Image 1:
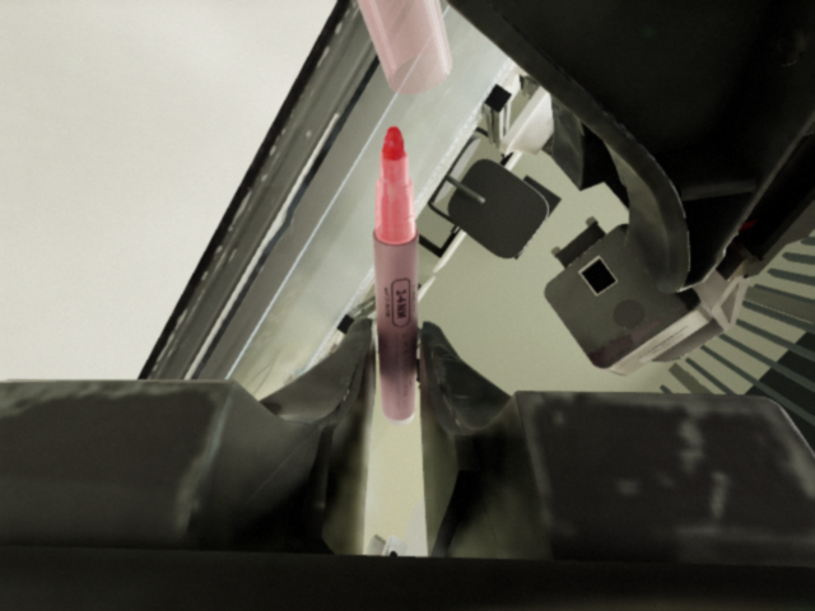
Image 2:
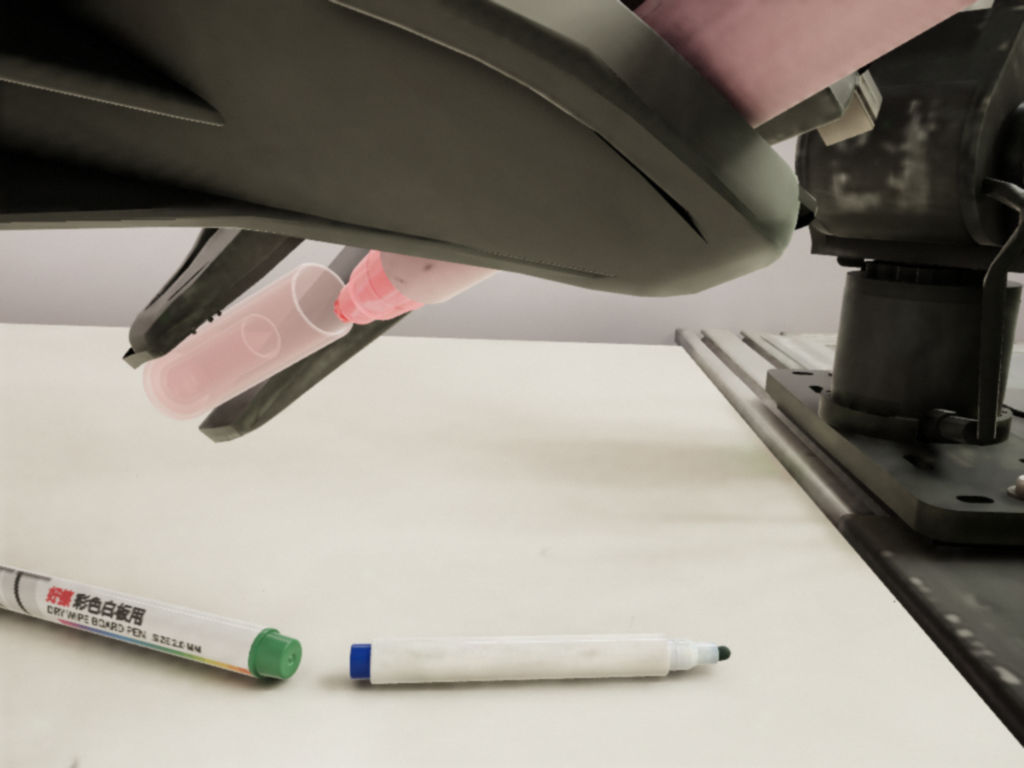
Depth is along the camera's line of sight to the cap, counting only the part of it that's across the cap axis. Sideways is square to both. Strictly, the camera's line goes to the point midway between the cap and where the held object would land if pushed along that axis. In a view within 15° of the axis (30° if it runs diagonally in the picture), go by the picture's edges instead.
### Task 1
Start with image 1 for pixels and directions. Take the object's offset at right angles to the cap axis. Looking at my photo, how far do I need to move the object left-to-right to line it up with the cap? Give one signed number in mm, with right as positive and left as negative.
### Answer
+8.2 mm
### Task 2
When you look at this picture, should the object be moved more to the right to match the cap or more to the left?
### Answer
right
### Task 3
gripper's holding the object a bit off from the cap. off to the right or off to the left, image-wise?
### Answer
to the left
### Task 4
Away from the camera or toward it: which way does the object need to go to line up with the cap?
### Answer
away
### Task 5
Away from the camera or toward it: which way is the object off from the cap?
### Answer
toward
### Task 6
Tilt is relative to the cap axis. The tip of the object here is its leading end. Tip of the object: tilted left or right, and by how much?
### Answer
Right by 19°
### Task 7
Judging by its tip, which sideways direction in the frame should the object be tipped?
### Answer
Left
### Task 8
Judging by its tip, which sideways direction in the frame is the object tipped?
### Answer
Right
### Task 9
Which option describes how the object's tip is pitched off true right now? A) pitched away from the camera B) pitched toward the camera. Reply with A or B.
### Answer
A
